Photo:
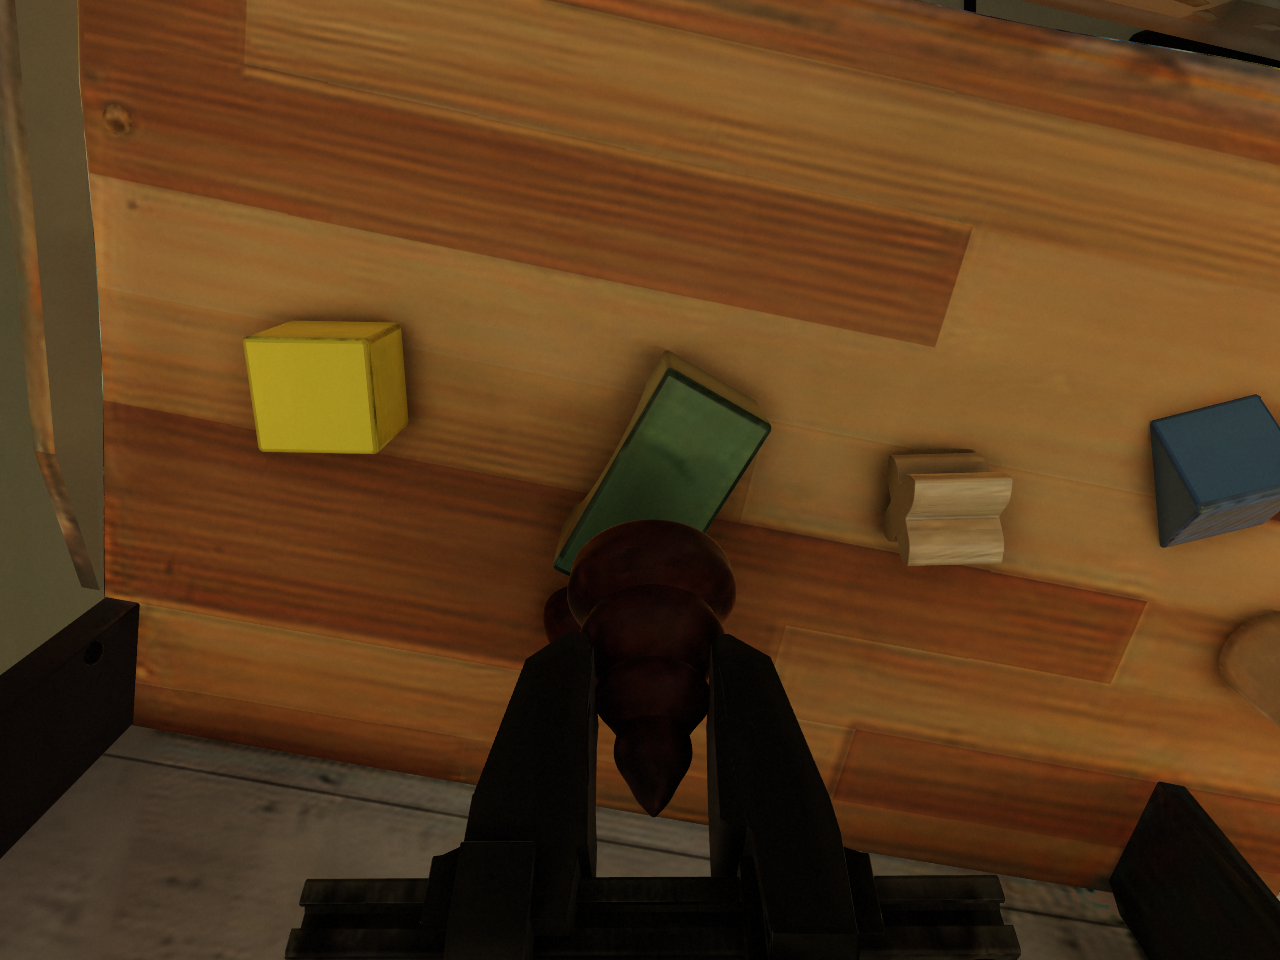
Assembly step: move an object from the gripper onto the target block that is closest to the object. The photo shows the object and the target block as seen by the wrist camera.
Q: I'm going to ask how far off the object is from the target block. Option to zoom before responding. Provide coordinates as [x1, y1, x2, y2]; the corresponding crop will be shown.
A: [280, 180, 1060, 960]
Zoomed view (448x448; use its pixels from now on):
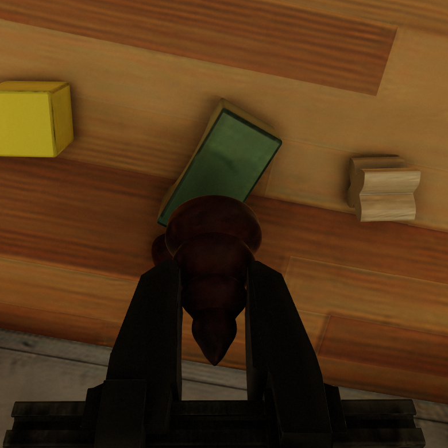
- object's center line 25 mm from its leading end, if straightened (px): (213, 255)
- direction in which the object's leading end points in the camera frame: [0.00, -0.68, 0.73]
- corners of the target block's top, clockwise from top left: (223, 107), (284, 142), (213, 253), (155, 223)
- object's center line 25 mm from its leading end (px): (213, 280)
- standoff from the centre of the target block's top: 38.8 mm
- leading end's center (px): (213, 221)
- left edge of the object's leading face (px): (171, 222)
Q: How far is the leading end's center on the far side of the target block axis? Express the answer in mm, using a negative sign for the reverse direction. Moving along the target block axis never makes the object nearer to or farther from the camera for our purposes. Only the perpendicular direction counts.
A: -0.4
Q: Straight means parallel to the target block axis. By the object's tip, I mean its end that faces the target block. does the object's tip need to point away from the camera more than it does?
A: yes
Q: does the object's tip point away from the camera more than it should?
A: no
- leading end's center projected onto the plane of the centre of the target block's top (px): (212, 183)
